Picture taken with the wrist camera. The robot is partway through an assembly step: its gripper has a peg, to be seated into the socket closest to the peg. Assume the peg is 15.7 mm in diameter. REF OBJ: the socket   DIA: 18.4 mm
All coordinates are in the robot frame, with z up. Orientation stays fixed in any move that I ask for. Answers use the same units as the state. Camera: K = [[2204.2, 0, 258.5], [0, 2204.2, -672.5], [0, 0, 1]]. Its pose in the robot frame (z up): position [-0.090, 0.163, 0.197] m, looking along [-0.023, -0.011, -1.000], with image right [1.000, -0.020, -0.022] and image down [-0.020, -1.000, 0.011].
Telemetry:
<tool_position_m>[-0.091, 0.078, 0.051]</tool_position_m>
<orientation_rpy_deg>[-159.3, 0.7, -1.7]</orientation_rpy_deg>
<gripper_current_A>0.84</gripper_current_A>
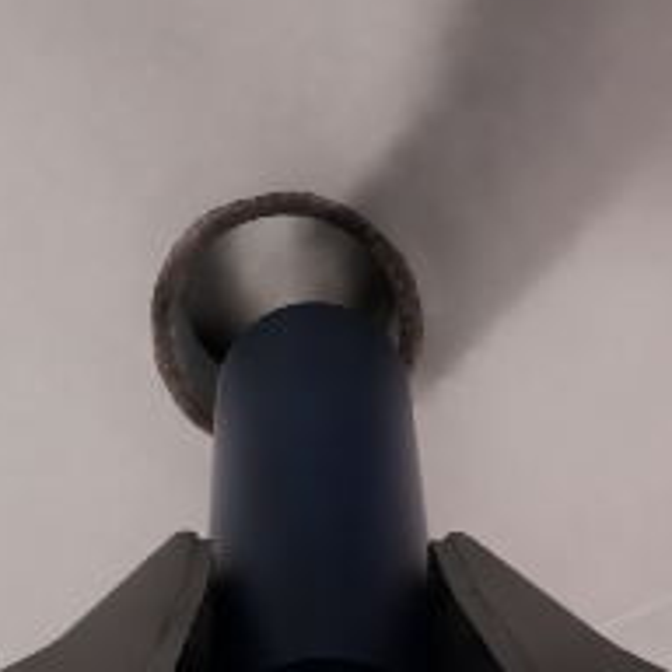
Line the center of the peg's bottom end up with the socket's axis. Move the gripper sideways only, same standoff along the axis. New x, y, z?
[-0.093, 0.082, 0.051]

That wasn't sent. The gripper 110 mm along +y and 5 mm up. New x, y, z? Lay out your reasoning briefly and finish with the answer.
Now at [-0.091, 0.078, 0.051]
Move by [0.000, 0.110, 0.005]
x: -0.091 + 0.000 = -0.091
y: 0.078 + 0.110 = 0.188
z: 0.051 + 0.005 = 0.056
So: [-0.091, 0.188, 0.056]
